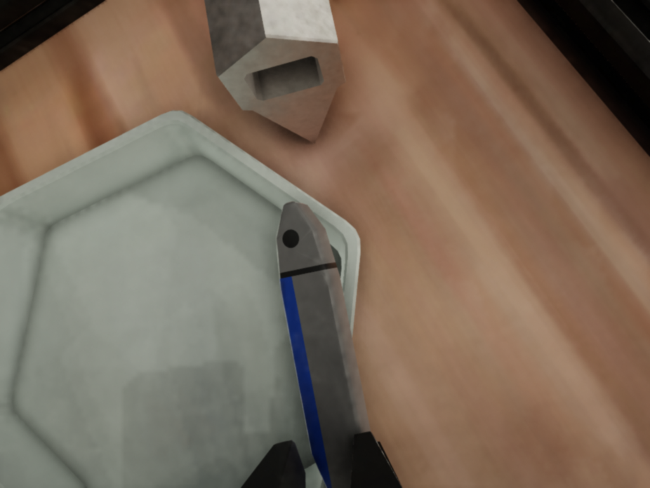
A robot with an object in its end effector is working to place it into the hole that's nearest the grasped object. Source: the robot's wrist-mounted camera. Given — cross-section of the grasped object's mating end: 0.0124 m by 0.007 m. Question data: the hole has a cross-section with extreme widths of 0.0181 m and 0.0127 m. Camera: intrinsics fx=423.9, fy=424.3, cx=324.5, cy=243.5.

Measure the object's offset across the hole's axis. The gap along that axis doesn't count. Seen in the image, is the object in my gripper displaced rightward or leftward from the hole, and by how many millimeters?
Leftward, 3.3 mm
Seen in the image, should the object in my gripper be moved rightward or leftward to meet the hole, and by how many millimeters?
Rightward, 3.3 mm
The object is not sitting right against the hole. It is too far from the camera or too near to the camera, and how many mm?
Too near to the camera, by 3.4 mm.
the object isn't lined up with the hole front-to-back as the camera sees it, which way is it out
forward, toward the camera
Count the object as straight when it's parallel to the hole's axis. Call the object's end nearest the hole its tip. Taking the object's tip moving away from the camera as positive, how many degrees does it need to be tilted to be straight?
7°
